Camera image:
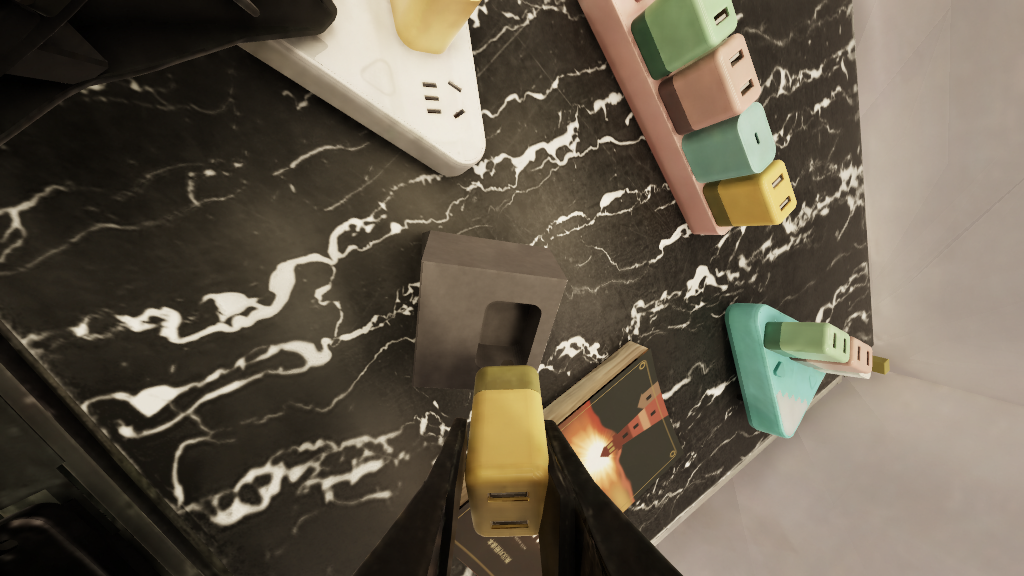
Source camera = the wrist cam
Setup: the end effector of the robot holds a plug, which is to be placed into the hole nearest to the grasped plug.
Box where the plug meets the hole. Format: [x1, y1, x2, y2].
[330, 160, 720, 550]
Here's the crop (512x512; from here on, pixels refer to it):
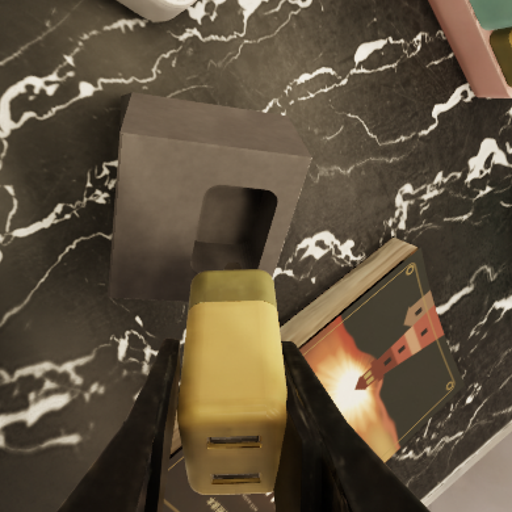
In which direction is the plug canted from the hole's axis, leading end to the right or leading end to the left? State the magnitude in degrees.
right, 6°
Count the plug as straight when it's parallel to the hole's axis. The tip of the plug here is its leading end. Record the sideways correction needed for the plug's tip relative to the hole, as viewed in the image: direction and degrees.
Left, 6°
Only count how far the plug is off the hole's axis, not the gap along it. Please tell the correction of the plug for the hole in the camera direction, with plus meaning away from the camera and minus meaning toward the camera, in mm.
-13.1 mm
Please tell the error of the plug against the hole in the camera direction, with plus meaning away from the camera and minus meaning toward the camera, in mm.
+13.1 mm
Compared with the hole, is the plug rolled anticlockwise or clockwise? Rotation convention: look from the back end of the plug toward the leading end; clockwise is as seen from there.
anticlockwise
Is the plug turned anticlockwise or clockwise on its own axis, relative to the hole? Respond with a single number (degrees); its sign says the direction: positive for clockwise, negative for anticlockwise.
-13
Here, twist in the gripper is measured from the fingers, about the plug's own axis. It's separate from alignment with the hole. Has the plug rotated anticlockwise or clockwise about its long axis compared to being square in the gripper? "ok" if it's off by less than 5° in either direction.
anticlockwise
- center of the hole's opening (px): [232, 234]
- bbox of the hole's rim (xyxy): [188, 183, 281, 277]
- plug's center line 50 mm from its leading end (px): [234, 412]
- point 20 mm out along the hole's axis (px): [239, 271]
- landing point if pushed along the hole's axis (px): [231, 260]
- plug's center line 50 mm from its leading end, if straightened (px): [254, 409]
